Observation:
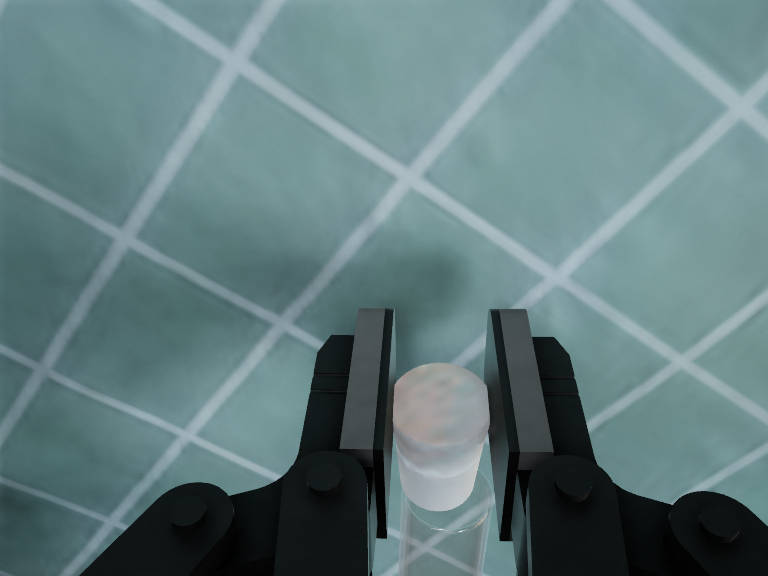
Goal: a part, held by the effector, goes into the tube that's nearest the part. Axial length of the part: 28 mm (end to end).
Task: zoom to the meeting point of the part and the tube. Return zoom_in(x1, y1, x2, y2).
zoom_in(280, 316, 540, 576)
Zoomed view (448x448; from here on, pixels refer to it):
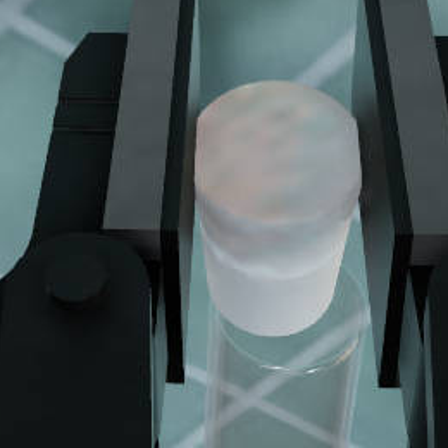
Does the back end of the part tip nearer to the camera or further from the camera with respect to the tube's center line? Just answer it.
nearer
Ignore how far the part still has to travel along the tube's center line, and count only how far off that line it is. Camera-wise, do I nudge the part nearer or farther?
nearer
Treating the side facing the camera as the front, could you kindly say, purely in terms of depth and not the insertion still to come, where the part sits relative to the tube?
Behind it
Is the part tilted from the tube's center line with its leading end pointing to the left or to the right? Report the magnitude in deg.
right, 1°
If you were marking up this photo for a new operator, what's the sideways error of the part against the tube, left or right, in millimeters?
Left, 2.4 mm
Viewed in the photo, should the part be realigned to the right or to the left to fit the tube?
Right
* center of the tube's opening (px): [288, 304]
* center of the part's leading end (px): [270, 281]
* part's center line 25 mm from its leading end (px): [276, 163]
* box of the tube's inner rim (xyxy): [216, 247, 360, 366]
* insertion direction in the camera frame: [-0.01, 0.80, 0.61]
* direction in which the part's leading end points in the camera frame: [0.02, 0.70, 0.71]
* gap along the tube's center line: 2.2 mm
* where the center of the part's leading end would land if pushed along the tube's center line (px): [270, 292]
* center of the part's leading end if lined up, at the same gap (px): [289, 293]
